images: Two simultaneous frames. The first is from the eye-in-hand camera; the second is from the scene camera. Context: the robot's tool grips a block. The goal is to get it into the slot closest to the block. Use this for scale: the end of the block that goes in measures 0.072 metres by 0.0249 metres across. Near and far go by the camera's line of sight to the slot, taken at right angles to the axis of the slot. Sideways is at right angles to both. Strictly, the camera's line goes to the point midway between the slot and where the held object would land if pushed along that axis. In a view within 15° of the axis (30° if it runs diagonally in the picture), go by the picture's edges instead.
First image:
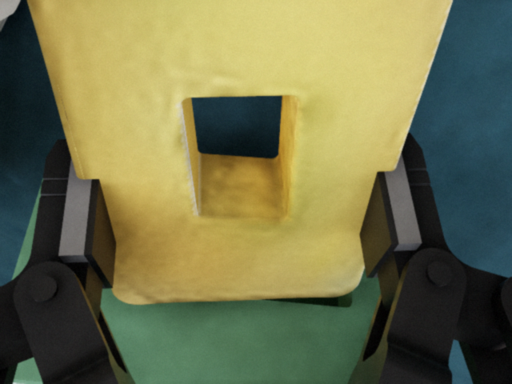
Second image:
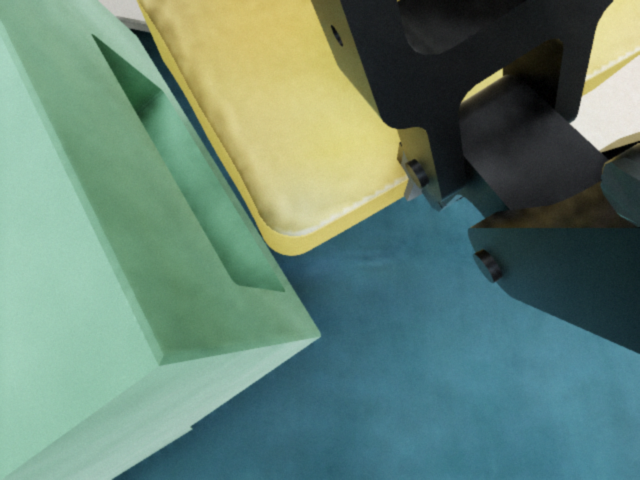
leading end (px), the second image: x=204, y=130
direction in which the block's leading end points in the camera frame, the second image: [-0.86, 0.48, -0.18]
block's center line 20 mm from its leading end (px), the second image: x=278, y=94
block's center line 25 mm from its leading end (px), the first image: x=237, y=217

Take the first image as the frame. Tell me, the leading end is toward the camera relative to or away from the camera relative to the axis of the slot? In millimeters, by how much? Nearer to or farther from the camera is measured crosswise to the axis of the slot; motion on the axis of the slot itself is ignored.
8.7 mm toward

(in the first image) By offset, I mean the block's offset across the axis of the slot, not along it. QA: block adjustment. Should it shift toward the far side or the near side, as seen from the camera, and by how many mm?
Far side, 8.7 mm
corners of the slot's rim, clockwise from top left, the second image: x=89, y=31, x=163, y=91, x=286, y=292, x=234, y=284

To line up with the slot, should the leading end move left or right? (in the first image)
right

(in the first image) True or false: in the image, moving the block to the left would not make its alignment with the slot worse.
False
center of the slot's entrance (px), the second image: x=190, y=165
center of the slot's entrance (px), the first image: x=238, y=252
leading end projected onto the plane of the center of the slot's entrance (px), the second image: x=172, y=156
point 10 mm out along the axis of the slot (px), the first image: x=236, y=242
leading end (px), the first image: x=236, y=269
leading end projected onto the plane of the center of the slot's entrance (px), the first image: x=238, y=277
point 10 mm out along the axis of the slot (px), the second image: x=220, y=142

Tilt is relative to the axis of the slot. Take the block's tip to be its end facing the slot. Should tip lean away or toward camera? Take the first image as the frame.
away

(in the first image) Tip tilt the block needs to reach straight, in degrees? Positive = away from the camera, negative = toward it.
+18°
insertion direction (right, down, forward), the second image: [-0.80, 0.58, 0.12]

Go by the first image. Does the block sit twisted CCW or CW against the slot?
It sits twisted 10° CCW.

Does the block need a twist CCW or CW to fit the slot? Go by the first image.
It needs a 10° twist CW.
